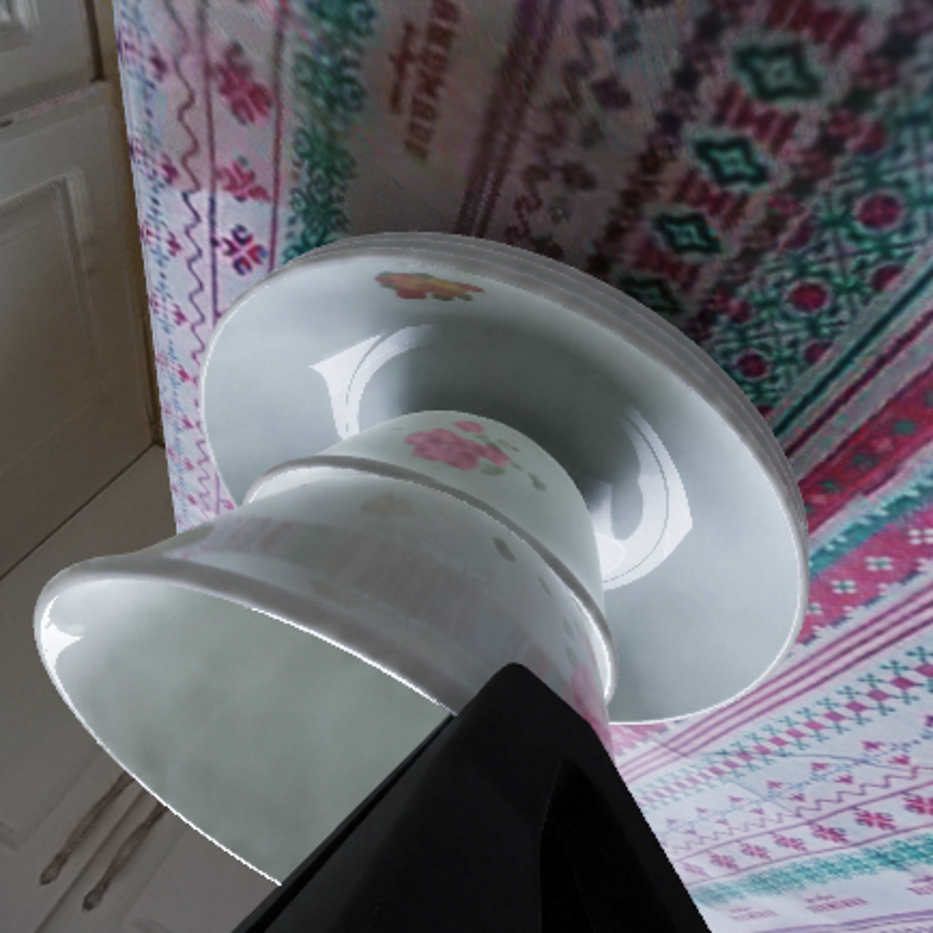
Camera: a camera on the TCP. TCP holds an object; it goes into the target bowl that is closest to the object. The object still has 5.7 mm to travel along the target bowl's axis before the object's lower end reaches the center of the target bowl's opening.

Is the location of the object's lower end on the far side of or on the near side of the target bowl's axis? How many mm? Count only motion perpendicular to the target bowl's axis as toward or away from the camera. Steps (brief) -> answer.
Leading end at (441, 574), target bowl at (413, 615)
Gap along the axis ≈ 5.7 mm
Pushed straight in, it lands at (451, 555)
Its miss has a component of 70.5 px to the near side
Scale that way ≈ 2.09 px/mm
Offset = 70.5 / 2.09 = 33.7 mm
Final answer: Near side, 33.7 mm

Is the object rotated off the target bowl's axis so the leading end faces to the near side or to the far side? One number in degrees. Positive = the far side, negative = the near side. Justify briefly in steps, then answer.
If it were straight, the object would be seen about 58° from end-on
It's seen about 53° from end-on
Its back end leans 58 - 53 = 5° to the near side, so its leading end points to the far side
Final answer: +5

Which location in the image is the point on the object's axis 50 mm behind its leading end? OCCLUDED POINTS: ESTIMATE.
(323, 785)

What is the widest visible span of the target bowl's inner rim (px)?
391 px

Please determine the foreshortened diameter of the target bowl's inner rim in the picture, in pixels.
192 px

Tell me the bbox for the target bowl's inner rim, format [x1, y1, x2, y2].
[250, 470, 601, 726]

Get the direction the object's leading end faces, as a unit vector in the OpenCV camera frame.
[0.37, -0.58, 0.72]

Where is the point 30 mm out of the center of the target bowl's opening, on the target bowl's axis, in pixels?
(357, 716)
